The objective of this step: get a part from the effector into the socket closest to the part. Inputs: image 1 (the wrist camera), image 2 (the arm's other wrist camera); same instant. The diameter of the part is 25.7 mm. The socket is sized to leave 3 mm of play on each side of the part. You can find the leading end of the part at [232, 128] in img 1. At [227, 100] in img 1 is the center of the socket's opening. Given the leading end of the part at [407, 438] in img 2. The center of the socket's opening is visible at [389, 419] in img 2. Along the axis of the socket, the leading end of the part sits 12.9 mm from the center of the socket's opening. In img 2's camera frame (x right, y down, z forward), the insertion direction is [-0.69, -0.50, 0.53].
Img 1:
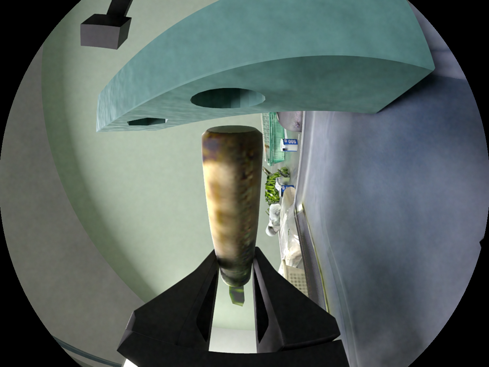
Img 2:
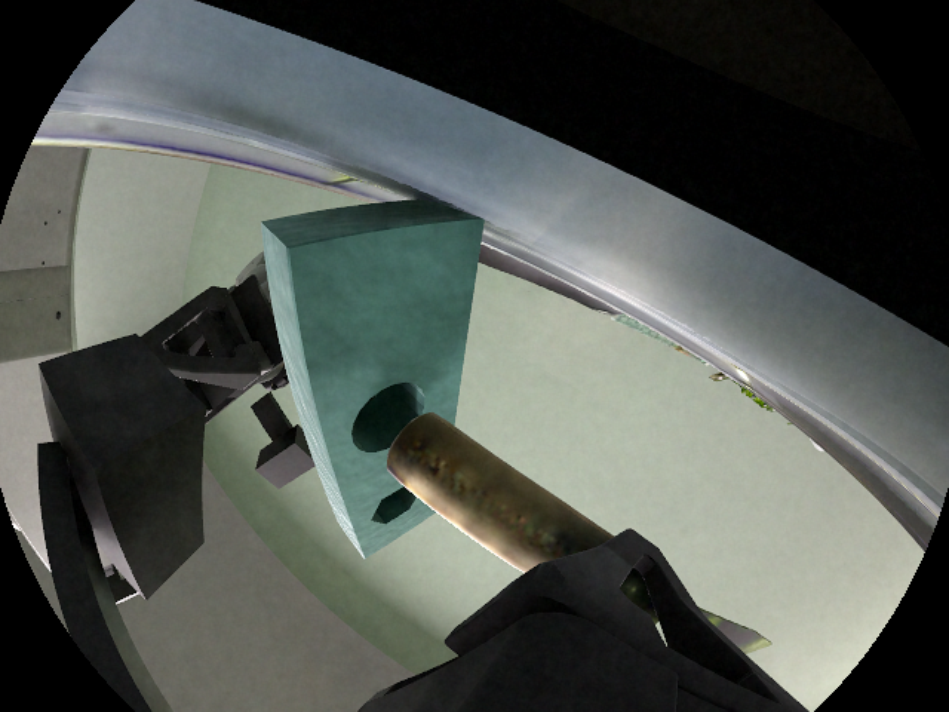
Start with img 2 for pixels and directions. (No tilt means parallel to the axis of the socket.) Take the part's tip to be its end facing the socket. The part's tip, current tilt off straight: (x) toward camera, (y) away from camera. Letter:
x

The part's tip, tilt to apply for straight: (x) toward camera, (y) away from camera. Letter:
y

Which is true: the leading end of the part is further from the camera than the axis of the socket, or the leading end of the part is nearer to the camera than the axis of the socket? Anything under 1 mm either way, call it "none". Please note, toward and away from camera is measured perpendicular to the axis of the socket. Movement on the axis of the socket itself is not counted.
Nearer
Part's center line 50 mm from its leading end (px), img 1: [234, 224]
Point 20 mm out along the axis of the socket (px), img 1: [228, 145]
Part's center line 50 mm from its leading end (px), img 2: [532, 529]
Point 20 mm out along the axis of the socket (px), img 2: [423, 455]
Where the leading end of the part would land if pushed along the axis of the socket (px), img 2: [386, 415]
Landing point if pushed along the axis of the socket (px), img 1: [231, 98]

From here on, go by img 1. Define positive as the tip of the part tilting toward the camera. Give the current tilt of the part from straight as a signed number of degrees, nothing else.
15

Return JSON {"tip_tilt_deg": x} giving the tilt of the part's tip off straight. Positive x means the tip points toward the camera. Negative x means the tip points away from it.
{"tip_tilt_deg": 15}

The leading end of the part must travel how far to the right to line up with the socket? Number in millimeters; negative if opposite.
-2

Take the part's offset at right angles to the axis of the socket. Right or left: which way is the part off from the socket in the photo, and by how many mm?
Right, 2 mm
